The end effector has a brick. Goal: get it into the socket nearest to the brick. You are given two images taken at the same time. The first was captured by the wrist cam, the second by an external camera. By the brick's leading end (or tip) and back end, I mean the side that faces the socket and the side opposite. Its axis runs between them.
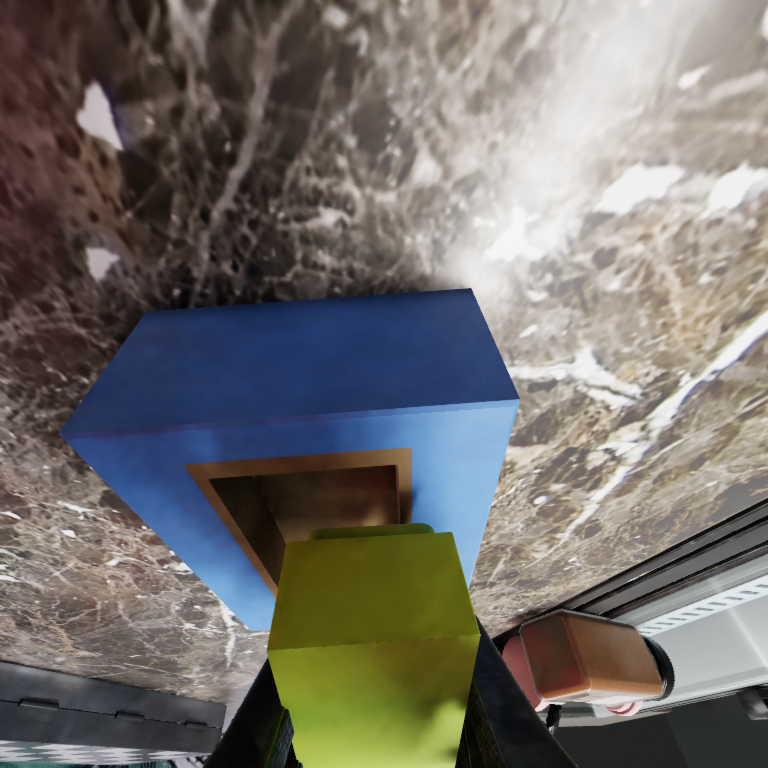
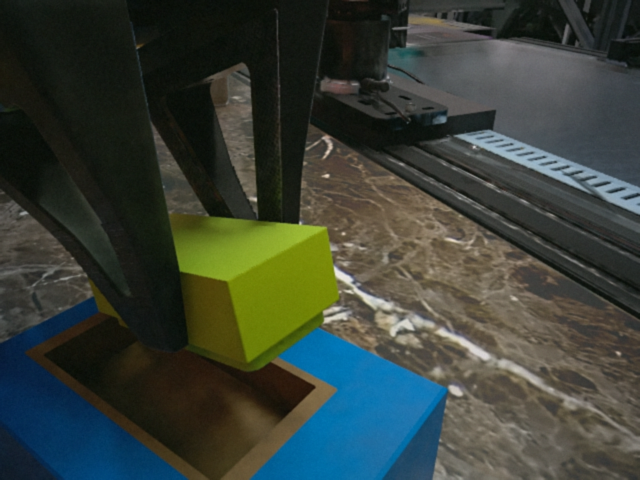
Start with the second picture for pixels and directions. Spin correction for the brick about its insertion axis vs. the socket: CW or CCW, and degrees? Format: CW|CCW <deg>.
CCW 3.2
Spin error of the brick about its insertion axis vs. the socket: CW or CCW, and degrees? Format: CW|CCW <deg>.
CW 3.2
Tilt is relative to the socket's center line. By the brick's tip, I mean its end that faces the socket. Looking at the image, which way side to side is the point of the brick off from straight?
Right
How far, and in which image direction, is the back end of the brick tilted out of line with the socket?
7.8° to the left
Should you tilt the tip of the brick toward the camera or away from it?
away
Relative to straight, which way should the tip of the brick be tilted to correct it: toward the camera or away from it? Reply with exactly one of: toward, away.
away
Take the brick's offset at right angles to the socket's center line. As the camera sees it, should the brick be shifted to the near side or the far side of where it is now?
the near side
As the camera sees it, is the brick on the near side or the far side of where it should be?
the far side
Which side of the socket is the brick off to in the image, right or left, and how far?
Right, 12 mm
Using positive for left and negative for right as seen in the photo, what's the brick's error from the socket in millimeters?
-12 mm
